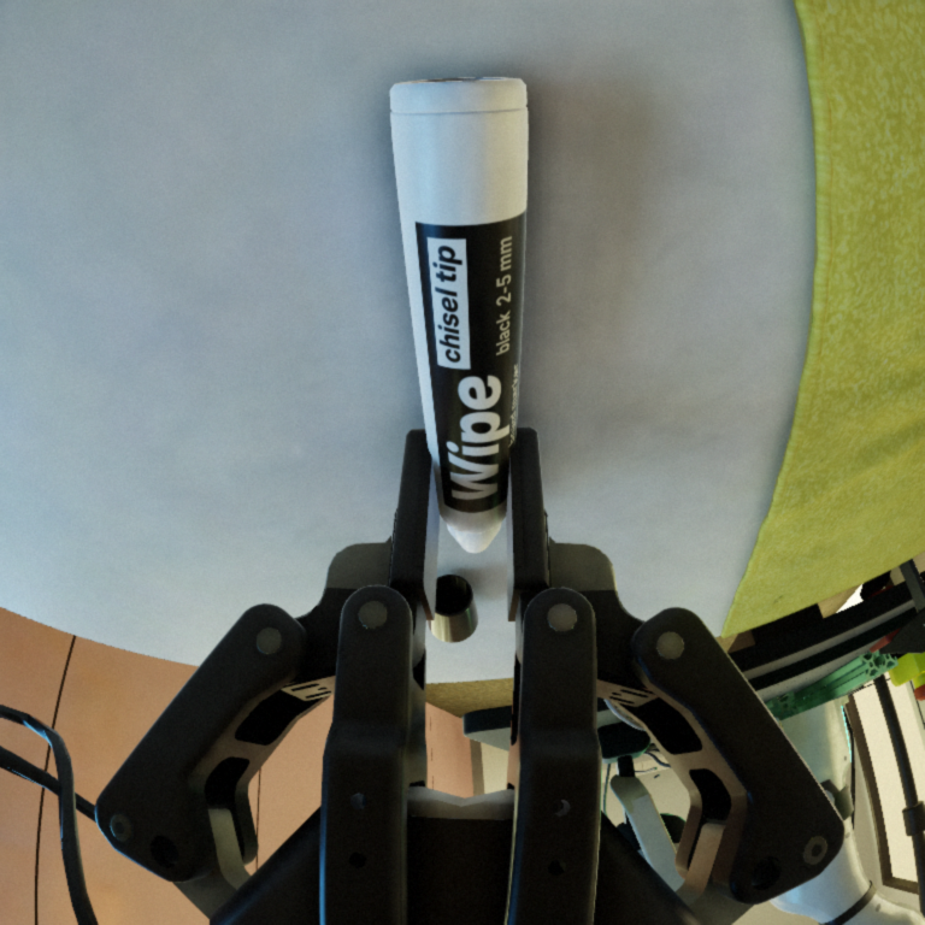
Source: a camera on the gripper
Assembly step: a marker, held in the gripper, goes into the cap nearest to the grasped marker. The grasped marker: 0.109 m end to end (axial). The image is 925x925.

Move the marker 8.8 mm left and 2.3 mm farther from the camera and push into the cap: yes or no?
Yes. It's already straight, so go ahead.
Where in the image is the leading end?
(474, 540)
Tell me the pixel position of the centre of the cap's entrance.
(449, 594)
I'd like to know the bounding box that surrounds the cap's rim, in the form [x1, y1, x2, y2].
[428, 576, 470, 613]
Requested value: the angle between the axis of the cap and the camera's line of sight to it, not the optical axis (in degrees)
26 degrees
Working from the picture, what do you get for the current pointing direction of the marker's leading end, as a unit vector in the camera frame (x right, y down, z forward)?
[0.04, 0.66, 0.75]
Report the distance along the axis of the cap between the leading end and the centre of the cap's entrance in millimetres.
37.5 mm
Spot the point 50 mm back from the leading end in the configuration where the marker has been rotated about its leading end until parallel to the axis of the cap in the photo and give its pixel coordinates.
(472, 402)
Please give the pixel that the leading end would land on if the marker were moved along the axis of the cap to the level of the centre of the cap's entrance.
(475, 598)
